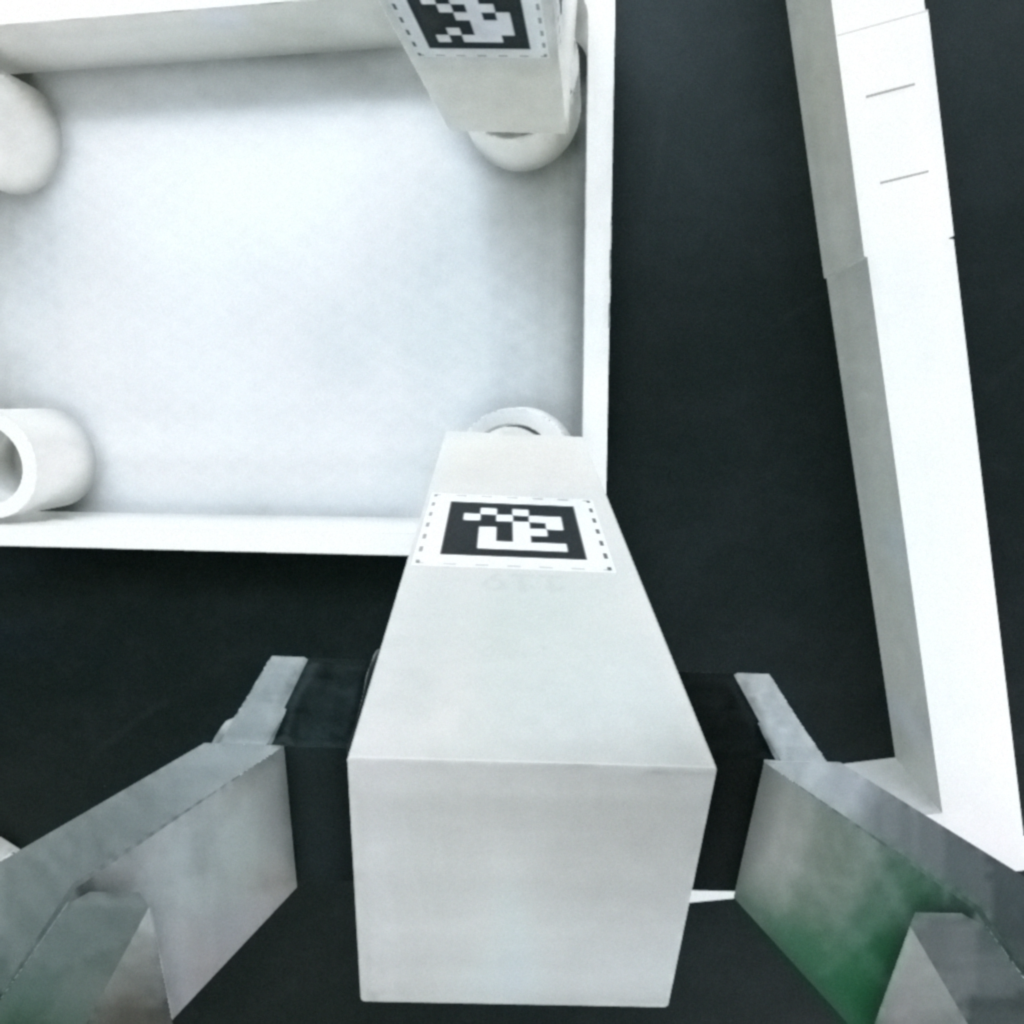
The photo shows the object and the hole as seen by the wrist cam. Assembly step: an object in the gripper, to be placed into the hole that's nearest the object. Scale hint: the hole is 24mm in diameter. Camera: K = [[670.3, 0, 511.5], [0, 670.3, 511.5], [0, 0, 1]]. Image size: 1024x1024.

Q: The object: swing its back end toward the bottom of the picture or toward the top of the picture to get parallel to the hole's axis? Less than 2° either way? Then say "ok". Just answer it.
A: up

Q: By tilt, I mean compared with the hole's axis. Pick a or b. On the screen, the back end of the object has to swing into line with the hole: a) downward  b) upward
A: b

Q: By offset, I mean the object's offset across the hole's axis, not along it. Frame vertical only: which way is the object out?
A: Toward the top

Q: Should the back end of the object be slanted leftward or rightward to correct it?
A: It should be slanted leftward.

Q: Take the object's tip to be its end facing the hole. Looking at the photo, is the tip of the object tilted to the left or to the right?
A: To the left.
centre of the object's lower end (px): (510, 463)
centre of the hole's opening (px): (512, 468)
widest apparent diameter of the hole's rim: 90 px
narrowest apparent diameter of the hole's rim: 88 px
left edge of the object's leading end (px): (472, 464)
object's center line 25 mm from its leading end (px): (511, 496)
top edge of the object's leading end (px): (510, 425)
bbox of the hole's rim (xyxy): [468, 423, 556, 512]
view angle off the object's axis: 18°
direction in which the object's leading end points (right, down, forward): [-0.01, -0.37, 0.93]
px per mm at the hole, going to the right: 3.7

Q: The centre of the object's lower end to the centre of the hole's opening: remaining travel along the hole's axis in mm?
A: Unclear from nearly end-on: roughly 0 to 10 mm. A look from the side would settle it.
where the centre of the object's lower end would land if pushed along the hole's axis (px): (513, 461)
